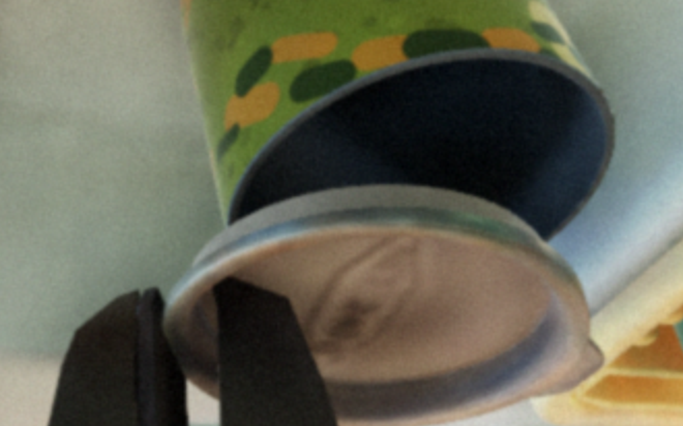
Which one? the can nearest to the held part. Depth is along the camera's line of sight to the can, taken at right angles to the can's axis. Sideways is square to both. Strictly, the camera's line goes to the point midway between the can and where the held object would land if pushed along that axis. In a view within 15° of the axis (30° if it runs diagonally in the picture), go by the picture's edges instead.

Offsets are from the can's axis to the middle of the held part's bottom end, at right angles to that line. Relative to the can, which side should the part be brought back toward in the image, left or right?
Right

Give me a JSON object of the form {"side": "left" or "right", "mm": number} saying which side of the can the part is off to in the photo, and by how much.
{"side": "left", "mm": 12.6}

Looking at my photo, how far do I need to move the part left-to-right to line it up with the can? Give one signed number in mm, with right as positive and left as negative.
+12.6 mm

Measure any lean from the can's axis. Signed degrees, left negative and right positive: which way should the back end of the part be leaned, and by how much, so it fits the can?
+11°

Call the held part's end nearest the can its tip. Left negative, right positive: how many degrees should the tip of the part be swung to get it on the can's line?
-11°

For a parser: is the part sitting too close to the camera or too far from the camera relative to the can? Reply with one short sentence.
It is too far from the camera.

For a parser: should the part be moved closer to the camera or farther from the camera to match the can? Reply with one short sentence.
It should be moved closer to the camera.

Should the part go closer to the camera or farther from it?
Closer
